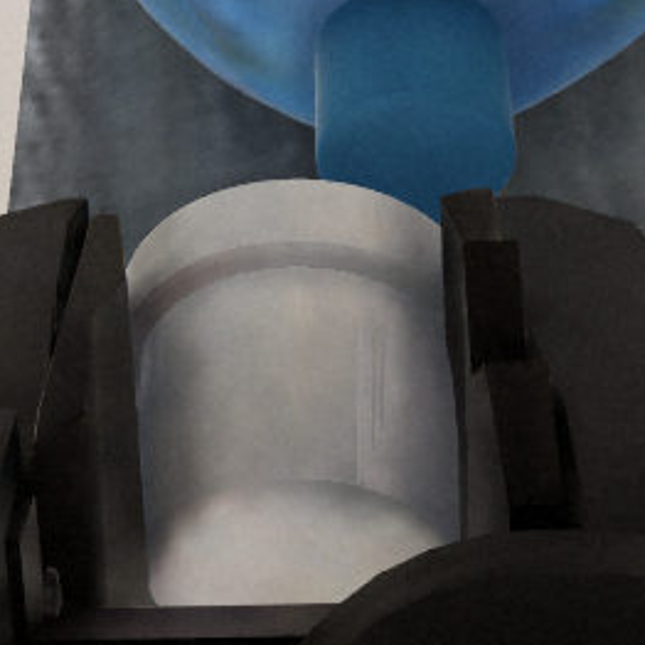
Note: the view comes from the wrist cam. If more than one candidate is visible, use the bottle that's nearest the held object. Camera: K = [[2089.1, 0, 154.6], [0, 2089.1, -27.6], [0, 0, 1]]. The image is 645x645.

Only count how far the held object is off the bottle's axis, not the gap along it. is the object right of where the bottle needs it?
no
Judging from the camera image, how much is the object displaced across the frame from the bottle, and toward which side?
9.0 mm toward the left
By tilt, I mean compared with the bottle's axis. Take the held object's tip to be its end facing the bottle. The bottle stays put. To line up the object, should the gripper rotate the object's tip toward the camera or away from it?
Rotate the tip 4° toward the camera.
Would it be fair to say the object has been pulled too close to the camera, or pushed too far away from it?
pulled
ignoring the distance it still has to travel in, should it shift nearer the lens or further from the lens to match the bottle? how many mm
further from the lens, 3.0 mm
